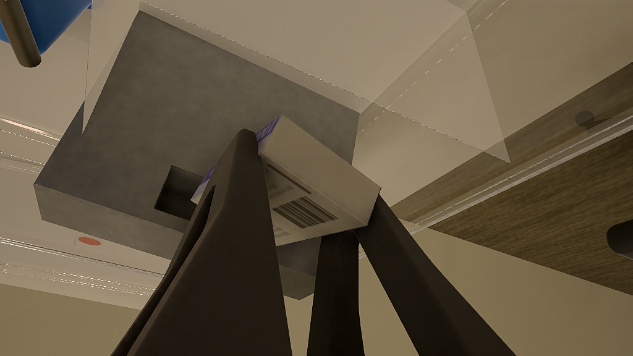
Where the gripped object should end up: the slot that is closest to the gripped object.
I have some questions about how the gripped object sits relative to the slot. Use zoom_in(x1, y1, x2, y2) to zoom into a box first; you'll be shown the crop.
zoom_in(100, 50, 360, 310)
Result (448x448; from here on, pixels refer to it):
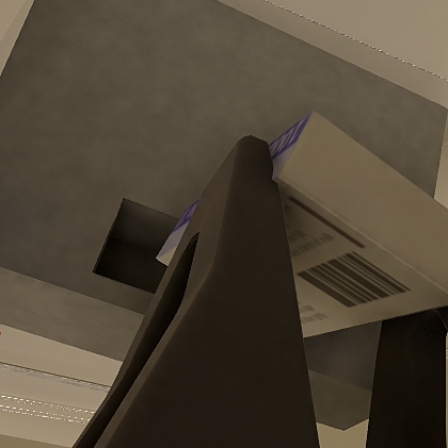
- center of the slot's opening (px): (200, 266)
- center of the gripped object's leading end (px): (239, 276)
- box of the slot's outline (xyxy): [91, 197, 295, 335]
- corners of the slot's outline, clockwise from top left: (123, 197), (295, 261), (275, 335), (91, 272)
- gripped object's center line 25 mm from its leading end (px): (296, 250)
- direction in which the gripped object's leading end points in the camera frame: [-0.52, 0.23, 0.82]
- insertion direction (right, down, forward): [-0.43, 0.42, 0.80]
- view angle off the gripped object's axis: 23°
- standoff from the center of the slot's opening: 3 mm
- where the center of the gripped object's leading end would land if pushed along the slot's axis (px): (234, 283)

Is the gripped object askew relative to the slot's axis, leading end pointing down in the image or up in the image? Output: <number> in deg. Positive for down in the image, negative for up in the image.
-10

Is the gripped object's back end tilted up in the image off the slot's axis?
no

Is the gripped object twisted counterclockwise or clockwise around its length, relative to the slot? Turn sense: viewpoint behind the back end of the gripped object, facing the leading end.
clockwise

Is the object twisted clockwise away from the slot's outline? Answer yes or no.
Yes

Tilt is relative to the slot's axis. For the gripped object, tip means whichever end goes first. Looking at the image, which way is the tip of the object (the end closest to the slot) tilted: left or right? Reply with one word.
left

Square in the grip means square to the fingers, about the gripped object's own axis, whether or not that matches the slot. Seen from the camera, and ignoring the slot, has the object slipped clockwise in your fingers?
Yes

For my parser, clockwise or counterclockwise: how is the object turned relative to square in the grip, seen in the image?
clockwise

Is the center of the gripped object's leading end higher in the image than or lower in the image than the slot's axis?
lower

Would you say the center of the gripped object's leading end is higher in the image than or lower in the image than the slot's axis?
lower
